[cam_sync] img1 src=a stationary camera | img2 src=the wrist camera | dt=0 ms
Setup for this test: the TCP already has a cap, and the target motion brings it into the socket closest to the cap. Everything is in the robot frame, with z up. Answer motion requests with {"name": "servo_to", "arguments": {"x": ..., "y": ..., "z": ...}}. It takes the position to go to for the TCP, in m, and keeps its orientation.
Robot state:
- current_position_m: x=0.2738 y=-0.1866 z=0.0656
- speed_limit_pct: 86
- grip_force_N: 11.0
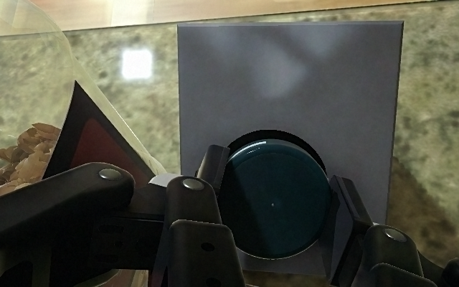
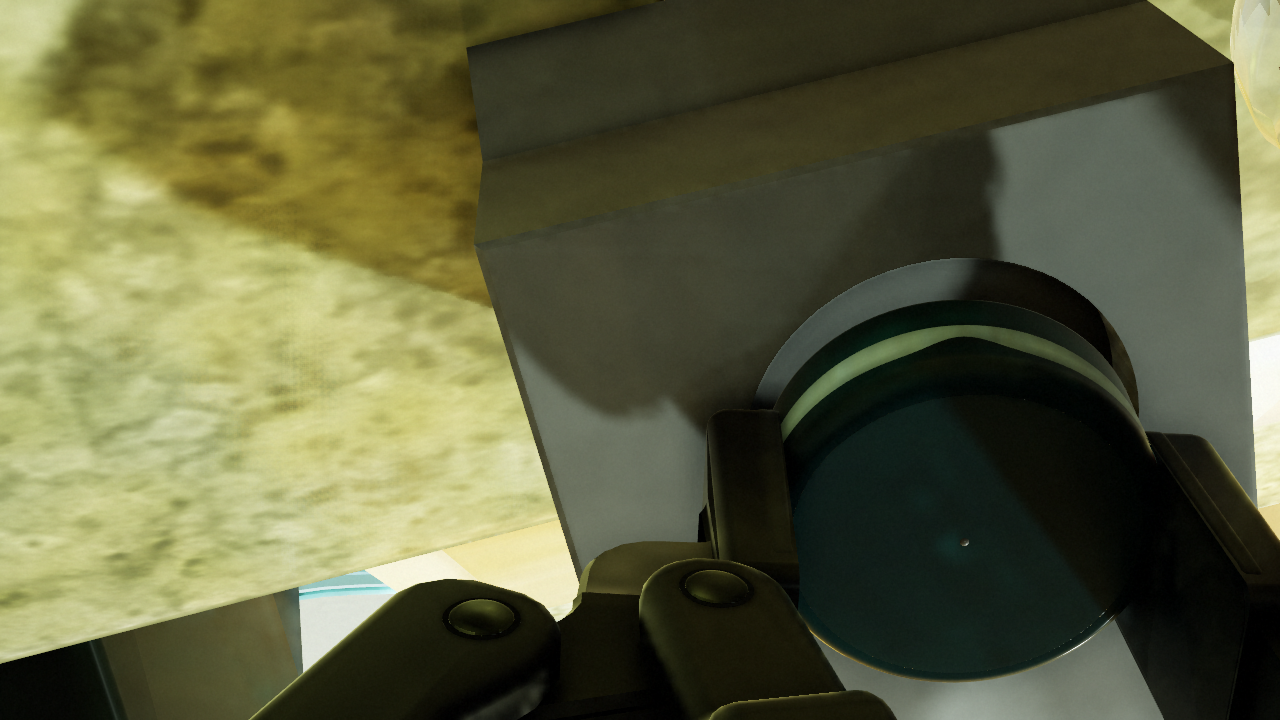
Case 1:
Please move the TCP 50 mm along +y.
{"name": "servo_to", "arguments": {"x": 0.2738, "y": -0.1366, "z": 0.0656}}
